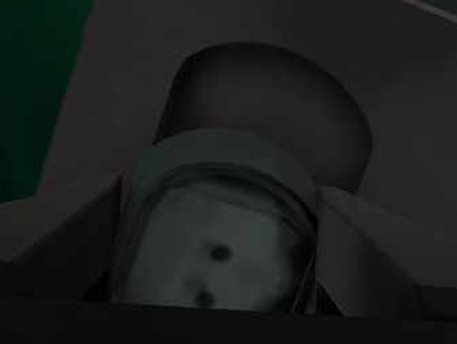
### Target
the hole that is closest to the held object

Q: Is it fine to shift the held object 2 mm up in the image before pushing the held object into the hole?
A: No. Swing the held object's rear end 15° left and 4° down in the image, pivoting on its leading end. Then make that move, and slide it straight in.

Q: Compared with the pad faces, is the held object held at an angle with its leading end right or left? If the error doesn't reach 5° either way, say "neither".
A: neither
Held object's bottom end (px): [216, 228]
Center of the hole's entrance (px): [258, 153]
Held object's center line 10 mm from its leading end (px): [213, 263]
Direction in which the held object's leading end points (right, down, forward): [0.01, -0.26, 0.97]
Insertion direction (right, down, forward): [0.27, -0.31, 0.91]
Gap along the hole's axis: 19 mm
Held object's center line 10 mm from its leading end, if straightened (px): [191, 266]
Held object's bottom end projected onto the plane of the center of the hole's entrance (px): [256, 166]
